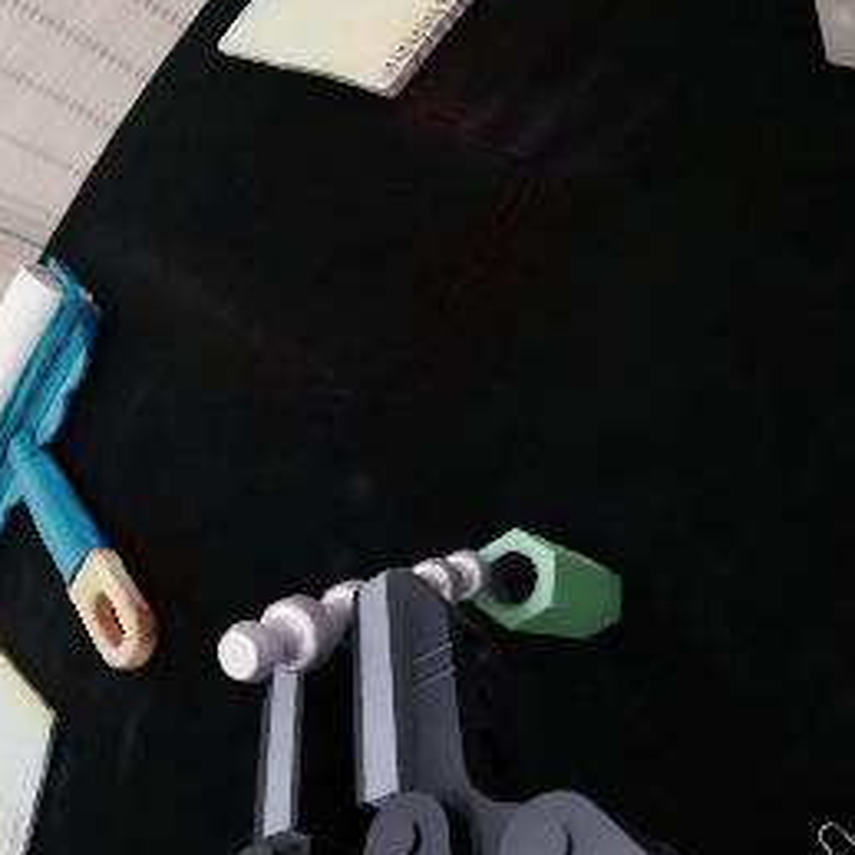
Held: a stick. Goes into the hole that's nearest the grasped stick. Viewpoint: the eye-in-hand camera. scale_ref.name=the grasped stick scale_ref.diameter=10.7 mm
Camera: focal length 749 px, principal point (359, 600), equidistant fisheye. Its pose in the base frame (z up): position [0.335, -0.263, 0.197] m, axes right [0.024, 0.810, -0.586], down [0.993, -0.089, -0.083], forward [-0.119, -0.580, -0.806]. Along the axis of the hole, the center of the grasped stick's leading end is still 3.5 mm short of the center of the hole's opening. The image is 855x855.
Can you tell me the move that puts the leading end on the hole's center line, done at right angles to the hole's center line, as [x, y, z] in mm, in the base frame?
[1.4, 8.9, 0.0]

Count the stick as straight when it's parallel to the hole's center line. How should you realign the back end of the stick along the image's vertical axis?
Tilt it up

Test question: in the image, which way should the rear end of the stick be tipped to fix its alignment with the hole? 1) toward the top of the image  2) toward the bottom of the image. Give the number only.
1

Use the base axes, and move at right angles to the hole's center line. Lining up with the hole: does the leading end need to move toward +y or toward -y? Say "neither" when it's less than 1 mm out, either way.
+y

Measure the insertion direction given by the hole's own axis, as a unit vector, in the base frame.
[0.00, 0.00, -1.00]

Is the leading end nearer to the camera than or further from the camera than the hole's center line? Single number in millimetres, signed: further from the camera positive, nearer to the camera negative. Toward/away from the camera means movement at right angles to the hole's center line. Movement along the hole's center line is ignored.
9

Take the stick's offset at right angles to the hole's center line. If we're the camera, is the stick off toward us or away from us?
away from us

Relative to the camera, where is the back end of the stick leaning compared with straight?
Toward the camera

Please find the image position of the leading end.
(468, 574)

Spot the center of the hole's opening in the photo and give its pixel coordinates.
(512, 578)

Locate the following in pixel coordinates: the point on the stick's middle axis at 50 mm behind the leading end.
(351, 615)

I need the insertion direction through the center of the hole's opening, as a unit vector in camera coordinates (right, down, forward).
[0.59, 0.08, 0.81]

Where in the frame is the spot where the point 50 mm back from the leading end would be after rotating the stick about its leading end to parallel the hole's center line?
(323, 539)

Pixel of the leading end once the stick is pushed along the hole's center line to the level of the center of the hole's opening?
(475, 576)
